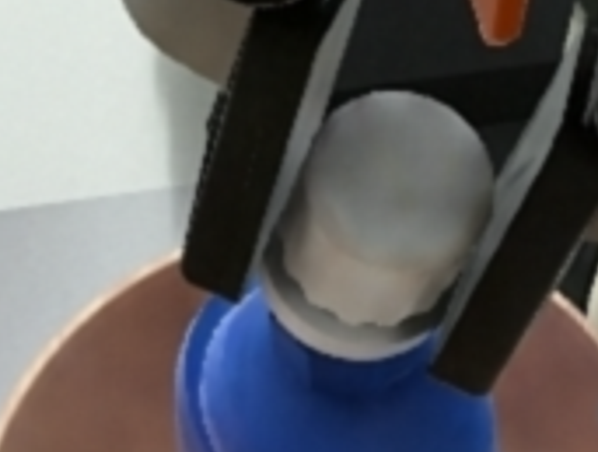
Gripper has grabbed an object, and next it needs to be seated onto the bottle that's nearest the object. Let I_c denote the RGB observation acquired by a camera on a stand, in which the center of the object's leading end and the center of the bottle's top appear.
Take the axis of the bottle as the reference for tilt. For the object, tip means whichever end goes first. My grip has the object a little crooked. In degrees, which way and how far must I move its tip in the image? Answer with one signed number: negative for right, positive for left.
-10°
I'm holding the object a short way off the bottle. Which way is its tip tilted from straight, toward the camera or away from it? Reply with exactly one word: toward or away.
away
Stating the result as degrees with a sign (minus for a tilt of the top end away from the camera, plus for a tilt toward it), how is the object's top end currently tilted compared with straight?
+18°
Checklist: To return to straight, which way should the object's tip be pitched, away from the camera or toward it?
The tip should be pitched 18° toward the camera.
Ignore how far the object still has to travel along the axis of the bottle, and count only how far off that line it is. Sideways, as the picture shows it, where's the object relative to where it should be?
Too far right
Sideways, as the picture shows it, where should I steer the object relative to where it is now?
Further left
